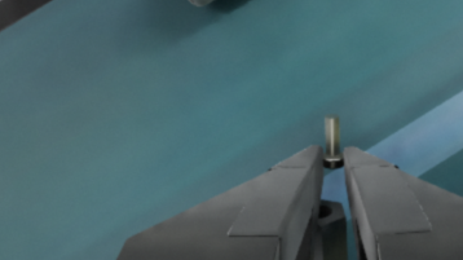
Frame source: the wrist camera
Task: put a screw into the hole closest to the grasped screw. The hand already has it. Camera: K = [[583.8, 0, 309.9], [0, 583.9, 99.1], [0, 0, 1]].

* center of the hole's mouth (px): (318, 211)
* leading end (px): (333, 164)
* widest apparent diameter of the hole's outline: 28 px
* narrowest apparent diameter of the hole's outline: 13 px
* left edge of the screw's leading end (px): (321, 165)
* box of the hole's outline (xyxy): [304, 205, 332, 218]
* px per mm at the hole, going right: 3.6
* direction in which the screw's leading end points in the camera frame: [0.04, 0.95, 0.30]
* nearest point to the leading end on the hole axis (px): (316, 177)
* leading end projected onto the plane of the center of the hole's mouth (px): (334, 197)
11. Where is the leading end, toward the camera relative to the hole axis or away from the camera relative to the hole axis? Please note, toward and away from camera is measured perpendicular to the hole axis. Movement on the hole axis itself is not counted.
away
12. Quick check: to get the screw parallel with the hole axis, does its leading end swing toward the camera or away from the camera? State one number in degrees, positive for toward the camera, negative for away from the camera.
0
